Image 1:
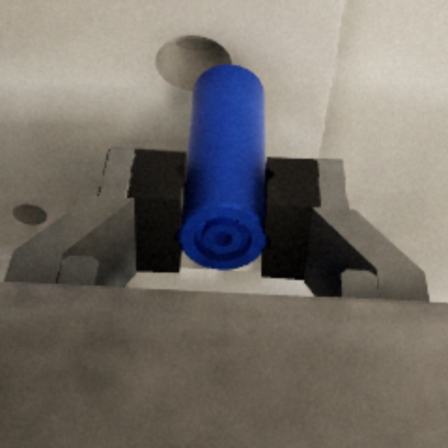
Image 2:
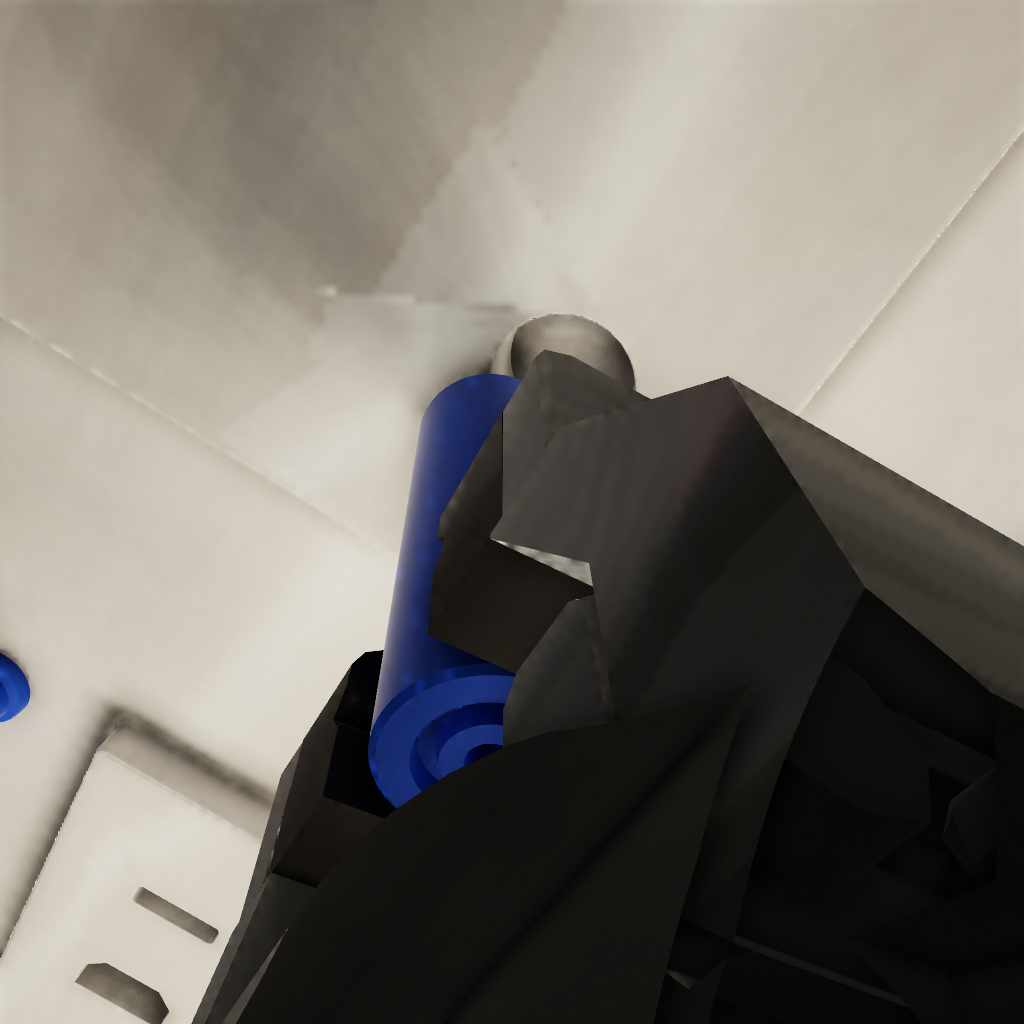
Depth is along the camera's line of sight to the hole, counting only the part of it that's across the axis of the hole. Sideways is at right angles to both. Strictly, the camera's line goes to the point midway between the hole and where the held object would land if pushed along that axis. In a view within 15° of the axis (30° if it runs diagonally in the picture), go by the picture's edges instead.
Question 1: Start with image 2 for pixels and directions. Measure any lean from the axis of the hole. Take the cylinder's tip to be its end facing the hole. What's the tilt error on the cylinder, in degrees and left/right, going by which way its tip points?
13.2° left
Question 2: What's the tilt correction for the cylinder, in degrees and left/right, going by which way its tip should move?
13.2° right
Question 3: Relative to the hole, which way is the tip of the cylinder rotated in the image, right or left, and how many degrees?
Left, 13.2 degrees
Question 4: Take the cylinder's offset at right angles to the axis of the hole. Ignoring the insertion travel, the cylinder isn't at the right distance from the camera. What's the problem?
It's too far from the camera.
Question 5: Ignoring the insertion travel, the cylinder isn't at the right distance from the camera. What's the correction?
Bring it closer to the camera.
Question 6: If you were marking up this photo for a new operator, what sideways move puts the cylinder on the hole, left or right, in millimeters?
Right, 4 mm
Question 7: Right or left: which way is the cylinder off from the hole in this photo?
It's off to the left.
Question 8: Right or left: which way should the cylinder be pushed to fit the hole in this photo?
It should be pushed to the right.
